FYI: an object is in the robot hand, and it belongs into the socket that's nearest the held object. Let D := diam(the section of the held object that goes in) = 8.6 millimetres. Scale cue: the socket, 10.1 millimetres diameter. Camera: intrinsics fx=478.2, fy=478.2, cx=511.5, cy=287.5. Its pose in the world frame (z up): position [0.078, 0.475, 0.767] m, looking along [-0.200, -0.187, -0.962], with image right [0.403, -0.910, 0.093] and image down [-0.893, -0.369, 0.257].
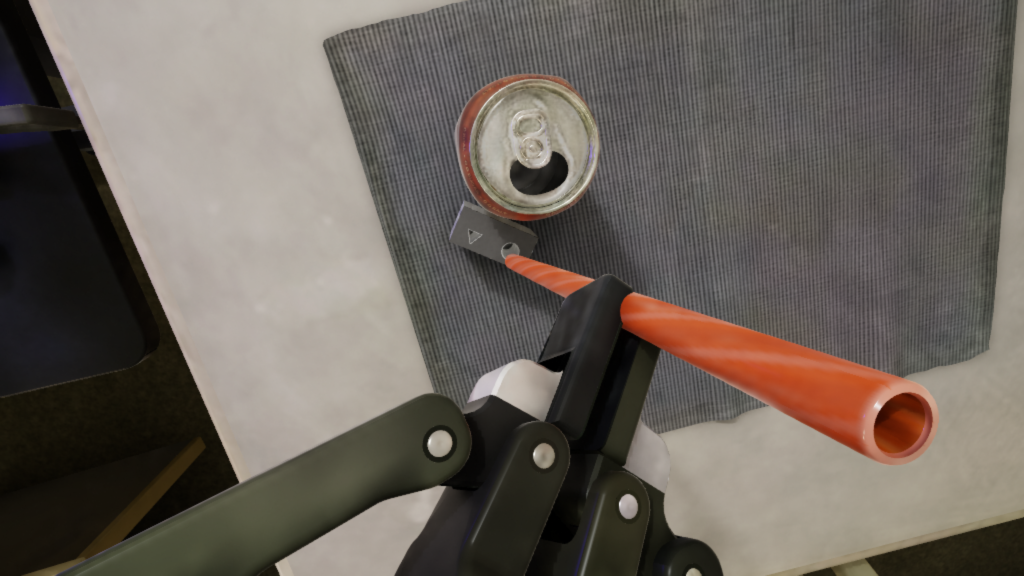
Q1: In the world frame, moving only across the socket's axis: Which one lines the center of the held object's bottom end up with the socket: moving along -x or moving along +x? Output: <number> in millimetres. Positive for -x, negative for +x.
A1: -1.2
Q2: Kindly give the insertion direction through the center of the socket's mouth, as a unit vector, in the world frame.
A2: [0.00, 0.00, -1.00]
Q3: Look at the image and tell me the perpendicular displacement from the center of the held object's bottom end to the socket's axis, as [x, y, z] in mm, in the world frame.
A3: [1.2, -0.8, 0.0]
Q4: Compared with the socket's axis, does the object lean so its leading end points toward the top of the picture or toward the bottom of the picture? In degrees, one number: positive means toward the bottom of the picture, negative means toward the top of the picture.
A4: 7.7
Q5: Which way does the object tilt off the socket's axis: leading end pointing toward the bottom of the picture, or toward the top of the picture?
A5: down
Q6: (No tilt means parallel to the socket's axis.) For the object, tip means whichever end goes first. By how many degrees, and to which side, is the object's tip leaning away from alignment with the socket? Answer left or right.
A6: 4.2 degrees, left
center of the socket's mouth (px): (510, 251)
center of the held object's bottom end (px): (512, 261)
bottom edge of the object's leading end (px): (512, 268)
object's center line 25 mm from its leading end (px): (520, 264)
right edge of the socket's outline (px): (518, 251)
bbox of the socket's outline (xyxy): [502, 243, 518, 259]
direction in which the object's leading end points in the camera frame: [-0.16, -0.12, 0.98]
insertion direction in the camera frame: [-0.09, -0.26, 0.96]
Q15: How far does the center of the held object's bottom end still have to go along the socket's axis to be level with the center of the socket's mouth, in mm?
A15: Hard to tell from nearly end-on: about 20 to 50 mm. A side view would help.
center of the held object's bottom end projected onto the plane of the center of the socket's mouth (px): (508, 252)
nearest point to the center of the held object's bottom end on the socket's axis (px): (514, 259)
